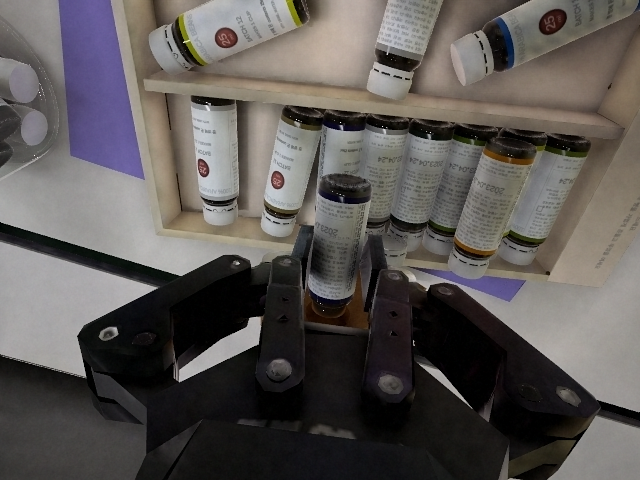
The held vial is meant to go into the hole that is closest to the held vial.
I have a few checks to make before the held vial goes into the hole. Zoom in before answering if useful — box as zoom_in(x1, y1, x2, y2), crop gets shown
zoom_in(170, 140, 420, 390)
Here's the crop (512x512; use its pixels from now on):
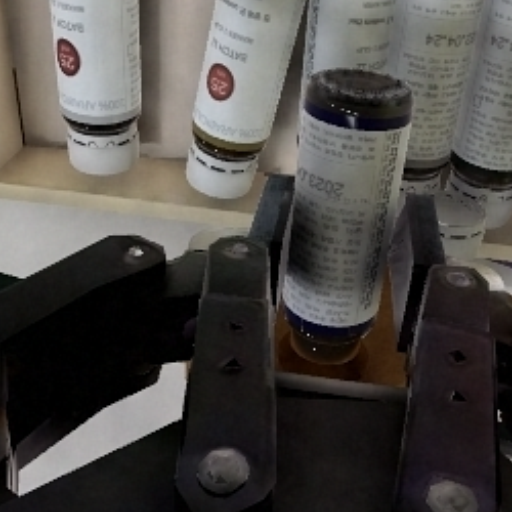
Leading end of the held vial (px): (324, 341)
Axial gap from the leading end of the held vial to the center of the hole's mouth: 8 mm
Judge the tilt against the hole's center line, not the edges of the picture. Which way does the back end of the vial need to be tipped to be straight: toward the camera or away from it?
The back end needs to be tipped toward the camera.
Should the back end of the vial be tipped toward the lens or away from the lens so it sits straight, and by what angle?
Toward the lens, 5.0°
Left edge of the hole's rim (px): (277, 347)
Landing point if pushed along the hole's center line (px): (321, 363)
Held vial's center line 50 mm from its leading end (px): (349, 166)
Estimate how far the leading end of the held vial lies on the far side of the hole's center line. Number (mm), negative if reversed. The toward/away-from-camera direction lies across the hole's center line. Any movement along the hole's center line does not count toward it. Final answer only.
-4
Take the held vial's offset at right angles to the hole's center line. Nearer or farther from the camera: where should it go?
farther
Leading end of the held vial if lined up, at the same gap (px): (326, 332)
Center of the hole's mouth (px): (323, 354)
